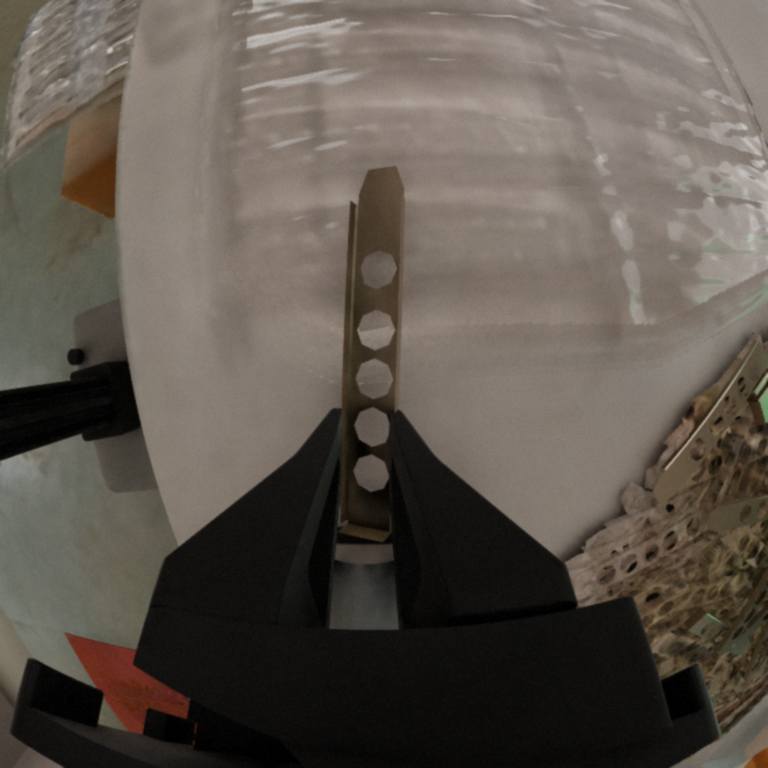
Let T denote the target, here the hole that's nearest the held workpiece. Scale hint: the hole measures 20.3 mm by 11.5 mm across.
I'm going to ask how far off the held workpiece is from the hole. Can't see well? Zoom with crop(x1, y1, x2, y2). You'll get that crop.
crop(250, 310, 510, 570)
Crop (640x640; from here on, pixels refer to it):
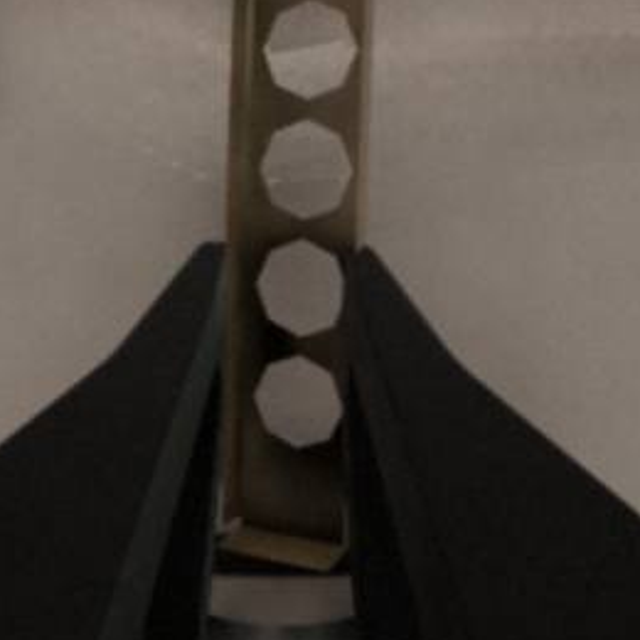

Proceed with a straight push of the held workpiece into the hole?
Not yet. Twist the held workpiece 23° counterclockwise, as seen from its tail end. Then push it straight in.

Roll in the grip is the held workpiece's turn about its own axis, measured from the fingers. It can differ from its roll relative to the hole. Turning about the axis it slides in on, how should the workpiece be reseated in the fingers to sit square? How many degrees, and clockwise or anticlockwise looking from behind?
24 degrees anticlockwise

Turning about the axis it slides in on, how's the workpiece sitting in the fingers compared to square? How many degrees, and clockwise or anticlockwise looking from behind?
24 degrees clockwise

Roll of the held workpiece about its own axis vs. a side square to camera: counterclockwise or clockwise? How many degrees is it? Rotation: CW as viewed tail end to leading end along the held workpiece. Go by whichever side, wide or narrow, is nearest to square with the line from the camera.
Clockwise, 24°
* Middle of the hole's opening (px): (284, 554)
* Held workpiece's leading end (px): (282, 546)
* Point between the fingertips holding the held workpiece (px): (285, 280)
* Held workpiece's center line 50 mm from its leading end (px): (288, 163)
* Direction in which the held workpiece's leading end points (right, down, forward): [-0.02, 1.00, 0.09]
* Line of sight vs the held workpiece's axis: 63°

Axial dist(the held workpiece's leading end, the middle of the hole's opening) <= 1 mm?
Yes
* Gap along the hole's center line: 0.8 mm
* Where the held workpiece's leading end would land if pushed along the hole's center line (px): (282, 552)
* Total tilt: 1°
